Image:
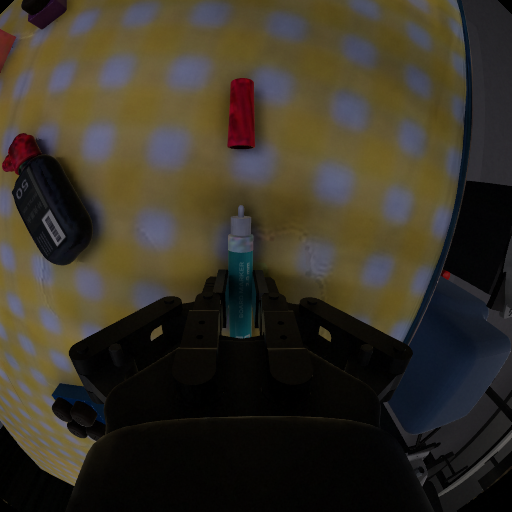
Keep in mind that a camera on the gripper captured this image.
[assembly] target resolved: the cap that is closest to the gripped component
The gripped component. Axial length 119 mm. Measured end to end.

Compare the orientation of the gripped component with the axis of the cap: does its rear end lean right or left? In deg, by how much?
left, 1.1°
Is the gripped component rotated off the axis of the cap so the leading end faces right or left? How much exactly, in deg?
right, 1.1°
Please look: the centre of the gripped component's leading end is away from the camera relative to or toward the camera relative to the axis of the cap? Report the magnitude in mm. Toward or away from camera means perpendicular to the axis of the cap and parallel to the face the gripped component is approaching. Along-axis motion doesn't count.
Unclear from this view: probably between 7 mm toward and 11 mm away. I'd look again from closer, or from another side.
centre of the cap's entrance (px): (241, 147)
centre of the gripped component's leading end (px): (241, 205)
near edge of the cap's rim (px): (241, 145)
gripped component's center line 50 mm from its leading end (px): (240, 282)
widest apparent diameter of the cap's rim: 23 px
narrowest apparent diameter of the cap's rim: 3 px
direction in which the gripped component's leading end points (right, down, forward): [0.02, -0.95, -0.30]
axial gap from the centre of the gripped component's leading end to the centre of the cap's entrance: 35 mm
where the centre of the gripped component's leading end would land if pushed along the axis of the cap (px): (241, 147)
